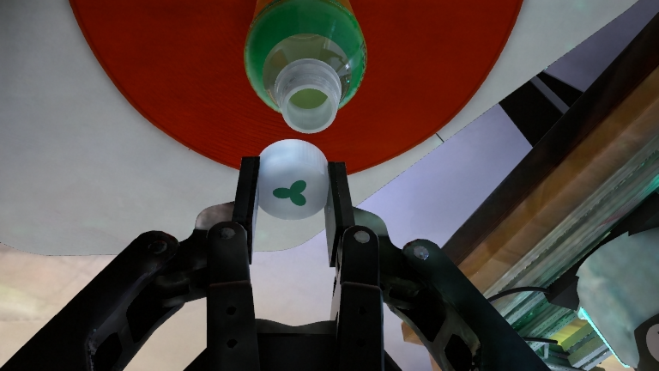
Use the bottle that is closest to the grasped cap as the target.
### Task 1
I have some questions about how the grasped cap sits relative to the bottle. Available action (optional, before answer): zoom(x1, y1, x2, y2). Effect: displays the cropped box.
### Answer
zoom(190, 50, 360, 220)
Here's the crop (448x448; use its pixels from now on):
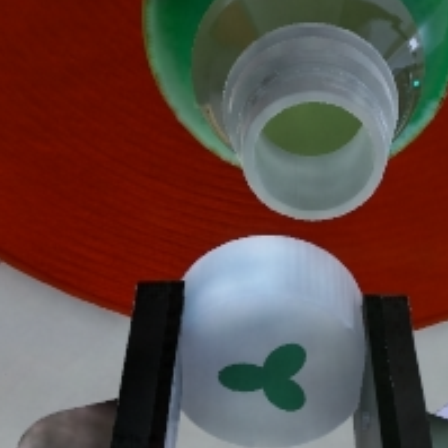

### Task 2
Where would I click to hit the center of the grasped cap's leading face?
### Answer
(269, 314)

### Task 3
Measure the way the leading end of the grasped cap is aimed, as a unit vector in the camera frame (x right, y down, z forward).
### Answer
[-0.07, -0.61, 0.79]

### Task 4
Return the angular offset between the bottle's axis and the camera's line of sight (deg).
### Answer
28°

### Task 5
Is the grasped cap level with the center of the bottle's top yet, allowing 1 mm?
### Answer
no

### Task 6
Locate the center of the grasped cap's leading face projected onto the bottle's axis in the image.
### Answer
(320, 249)

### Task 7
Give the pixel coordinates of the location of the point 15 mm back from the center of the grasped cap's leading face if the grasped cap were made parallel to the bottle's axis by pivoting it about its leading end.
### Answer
(269, 373)

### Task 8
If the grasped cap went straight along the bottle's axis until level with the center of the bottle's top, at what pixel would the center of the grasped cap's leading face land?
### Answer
(268, 219)

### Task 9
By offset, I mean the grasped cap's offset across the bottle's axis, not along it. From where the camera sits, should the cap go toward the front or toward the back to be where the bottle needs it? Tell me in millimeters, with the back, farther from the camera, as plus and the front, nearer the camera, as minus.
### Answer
-12.0 mm

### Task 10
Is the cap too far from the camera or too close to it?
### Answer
Too far from the camera, by 12.0 mm.

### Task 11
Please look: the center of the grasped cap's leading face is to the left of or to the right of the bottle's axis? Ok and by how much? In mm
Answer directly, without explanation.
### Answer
left, 8.4 mm
